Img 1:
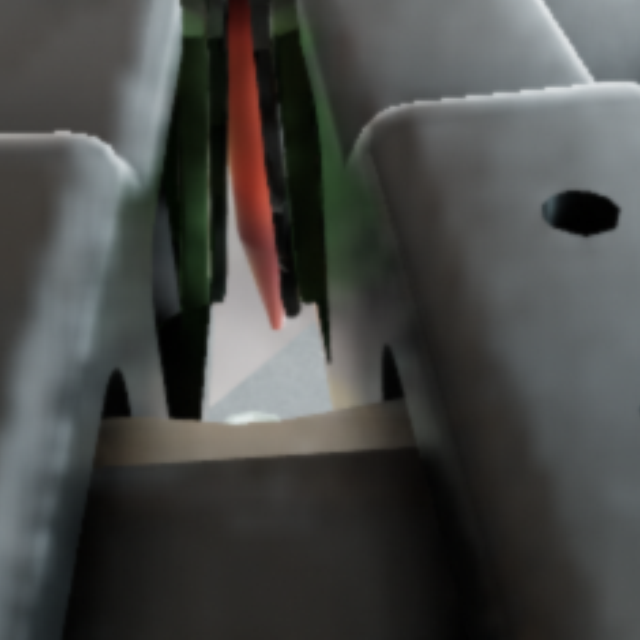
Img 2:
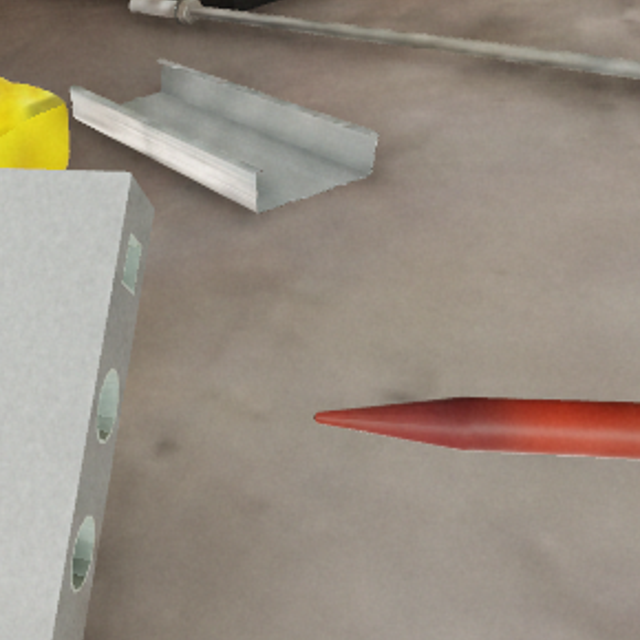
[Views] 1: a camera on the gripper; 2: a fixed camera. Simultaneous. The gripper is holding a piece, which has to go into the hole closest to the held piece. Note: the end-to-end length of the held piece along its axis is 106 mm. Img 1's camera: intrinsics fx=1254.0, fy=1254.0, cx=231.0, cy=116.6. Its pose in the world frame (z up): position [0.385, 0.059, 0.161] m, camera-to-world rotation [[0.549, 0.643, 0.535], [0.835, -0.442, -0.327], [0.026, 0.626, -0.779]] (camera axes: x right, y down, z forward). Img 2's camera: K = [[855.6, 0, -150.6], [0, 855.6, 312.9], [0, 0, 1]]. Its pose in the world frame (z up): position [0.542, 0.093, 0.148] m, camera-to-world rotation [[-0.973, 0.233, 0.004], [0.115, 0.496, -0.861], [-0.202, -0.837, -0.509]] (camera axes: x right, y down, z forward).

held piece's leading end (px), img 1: [277, 327]
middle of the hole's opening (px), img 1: [256, 448]
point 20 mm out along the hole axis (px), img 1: [268, 350]
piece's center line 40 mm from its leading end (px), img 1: [254, 66]
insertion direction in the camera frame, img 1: [-0.07, 0.78, 0.62]
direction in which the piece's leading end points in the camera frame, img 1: [0.08, 0.75, 0.66]
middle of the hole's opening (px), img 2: [108, 406]
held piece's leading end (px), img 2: [313, 417]
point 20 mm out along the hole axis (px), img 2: [242, 429]
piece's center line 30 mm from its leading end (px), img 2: [584, 428]
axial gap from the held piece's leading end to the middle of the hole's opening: 29.1 mm
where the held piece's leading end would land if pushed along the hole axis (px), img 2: [106, 384]
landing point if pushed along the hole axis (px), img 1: [257, 475]
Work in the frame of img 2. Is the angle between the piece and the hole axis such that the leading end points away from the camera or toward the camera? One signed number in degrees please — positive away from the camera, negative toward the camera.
-5
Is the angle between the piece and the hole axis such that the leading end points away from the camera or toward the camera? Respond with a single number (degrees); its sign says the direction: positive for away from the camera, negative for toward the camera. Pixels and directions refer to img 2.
-5
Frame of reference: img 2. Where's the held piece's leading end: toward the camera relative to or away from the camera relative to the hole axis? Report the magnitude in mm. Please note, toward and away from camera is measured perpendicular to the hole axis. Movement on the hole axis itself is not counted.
toward, 2.8 mm
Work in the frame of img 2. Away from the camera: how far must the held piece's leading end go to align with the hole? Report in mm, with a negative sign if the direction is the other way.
+2.8
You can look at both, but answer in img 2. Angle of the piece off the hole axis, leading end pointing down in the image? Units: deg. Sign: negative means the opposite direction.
+8
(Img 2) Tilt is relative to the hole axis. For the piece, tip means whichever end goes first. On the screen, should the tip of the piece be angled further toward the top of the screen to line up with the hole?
Yes
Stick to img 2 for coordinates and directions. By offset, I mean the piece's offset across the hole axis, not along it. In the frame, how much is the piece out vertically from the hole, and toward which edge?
3.4 mm, toward the top edge
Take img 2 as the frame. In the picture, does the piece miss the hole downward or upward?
It misses upward in the picture.
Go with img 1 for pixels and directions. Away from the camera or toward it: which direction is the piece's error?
Toward the camera.
